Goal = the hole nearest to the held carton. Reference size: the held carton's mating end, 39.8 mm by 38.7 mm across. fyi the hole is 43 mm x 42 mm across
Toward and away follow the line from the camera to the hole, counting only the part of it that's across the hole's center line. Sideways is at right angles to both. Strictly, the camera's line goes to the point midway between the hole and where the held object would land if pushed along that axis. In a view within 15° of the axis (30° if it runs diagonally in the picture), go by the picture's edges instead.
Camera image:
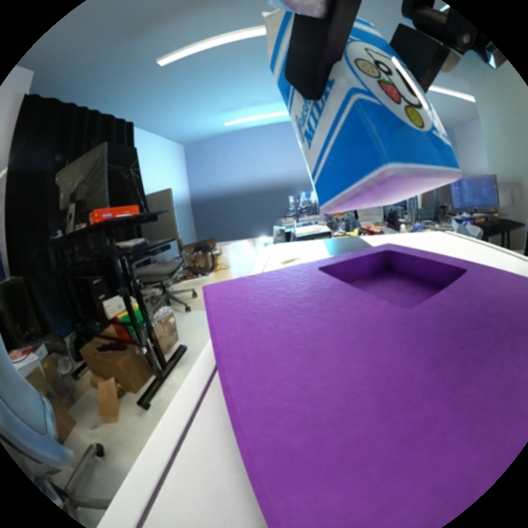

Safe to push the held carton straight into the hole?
Not yet. Swing the held carton's tail end 13° to the right and 8° toward the viewer, pivoting on its lower end. Turn it 5° anticlockwise, as seen from its tail end. Then slide it straight in.

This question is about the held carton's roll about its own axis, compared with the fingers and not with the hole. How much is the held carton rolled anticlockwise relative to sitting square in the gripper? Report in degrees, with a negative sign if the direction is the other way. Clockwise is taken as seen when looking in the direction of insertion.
-1
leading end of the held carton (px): (392, 195)
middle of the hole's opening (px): (394, 269)
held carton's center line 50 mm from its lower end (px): (342, 79)
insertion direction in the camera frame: [0.13, 0.96, 0.26]
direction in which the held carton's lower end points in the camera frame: [0.23, 0.97, 0.02]
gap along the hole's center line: 25 mm
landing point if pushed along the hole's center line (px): (394, 269)
